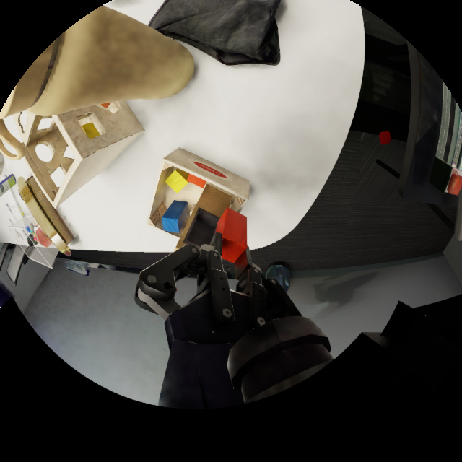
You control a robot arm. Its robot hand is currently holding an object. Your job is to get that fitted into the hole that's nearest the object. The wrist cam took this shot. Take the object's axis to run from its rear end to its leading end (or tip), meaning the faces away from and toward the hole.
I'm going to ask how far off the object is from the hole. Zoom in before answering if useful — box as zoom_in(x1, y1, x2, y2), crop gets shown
zoom_in(140, 170, 270, 300)
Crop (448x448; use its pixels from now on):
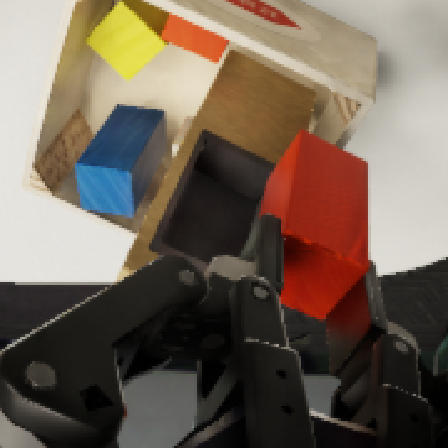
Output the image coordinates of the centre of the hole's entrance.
(225, 204)
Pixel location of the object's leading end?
(291, 246)
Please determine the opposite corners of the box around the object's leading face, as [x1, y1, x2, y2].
[243, 182, 330, 322]
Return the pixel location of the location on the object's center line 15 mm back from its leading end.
(312, 219)
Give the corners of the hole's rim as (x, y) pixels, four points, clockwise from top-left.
(205, 138), (277, 173), (249, 282), (160, 242)
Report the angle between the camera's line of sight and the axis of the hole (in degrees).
49
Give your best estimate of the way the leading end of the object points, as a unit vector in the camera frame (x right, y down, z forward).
[-0.49, 0.66, 0.57]
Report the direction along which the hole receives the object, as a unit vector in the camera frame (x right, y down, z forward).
[-0.47, 0.64, 0.61]
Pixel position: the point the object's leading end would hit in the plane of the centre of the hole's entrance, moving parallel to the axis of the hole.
(288, 251)
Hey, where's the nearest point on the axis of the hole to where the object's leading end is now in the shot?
(228, 198)
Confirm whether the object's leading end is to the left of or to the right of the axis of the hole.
Right
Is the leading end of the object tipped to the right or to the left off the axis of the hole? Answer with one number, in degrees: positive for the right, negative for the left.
0
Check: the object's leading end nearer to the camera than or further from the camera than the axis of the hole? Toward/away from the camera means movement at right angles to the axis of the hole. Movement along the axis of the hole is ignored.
Nearer
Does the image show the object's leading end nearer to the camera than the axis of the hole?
Yes
